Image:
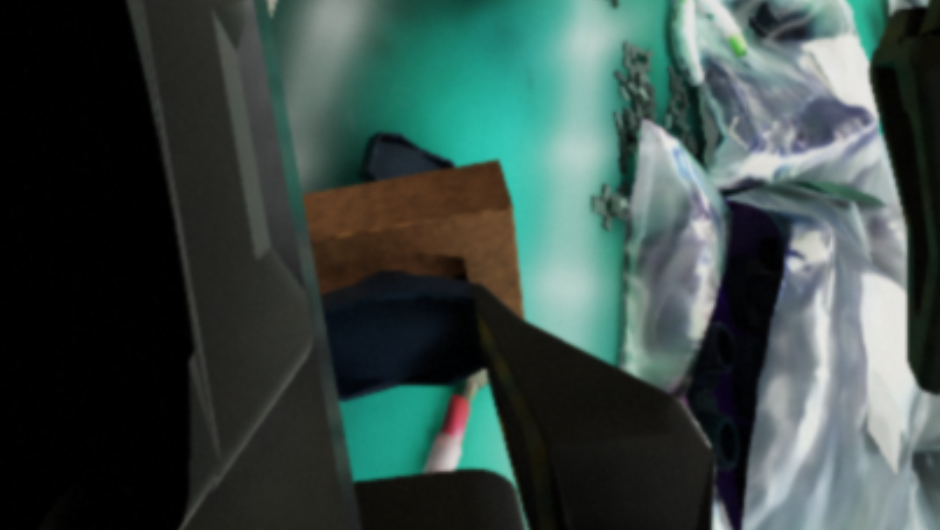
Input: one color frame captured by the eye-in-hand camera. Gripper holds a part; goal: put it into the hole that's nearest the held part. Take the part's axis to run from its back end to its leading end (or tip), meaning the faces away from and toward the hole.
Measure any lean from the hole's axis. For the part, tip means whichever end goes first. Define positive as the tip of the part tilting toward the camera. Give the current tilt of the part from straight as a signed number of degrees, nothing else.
-23

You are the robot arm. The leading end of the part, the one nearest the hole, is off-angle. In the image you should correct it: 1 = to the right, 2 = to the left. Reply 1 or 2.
2

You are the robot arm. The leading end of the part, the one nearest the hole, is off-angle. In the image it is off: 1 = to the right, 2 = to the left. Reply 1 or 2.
1

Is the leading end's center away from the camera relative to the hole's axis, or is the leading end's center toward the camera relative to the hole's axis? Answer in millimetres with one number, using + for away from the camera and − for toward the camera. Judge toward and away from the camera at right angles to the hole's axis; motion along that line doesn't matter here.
-4.3
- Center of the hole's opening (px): (380, 294)
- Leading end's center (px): (389, 304)
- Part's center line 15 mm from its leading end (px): (387, 330)
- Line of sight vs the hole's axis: 51 degrees
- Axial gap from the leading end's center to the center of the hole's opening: 7.0 mm
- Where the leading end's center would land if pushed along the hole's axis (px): (389, 285)
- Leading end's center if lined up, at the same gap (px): (380, 313)
